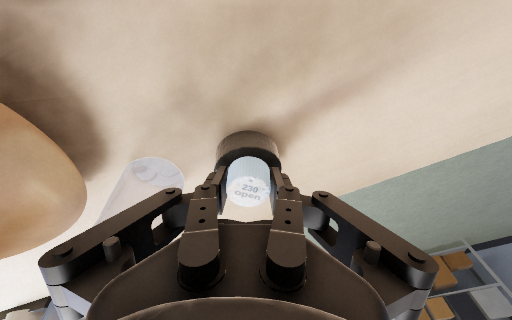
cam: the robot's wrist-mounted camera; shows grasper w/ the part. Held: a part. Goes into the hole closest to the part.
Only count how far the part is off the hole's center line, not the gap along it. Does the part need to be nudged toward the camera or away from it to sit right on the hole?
Away from it
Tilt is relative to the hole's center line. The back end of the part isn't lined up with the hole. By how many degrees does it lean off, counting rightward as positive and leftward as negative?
-5°
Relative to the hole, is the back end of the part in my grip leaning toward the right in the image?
No
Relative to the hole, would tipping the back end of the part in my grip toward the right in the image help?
Yes
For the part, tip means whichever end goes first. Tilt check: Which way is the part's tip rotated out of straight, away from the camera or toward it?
The tip is rotated 8° away from the camera.
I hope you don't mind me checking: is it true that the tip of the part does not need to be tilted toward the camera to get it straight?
No
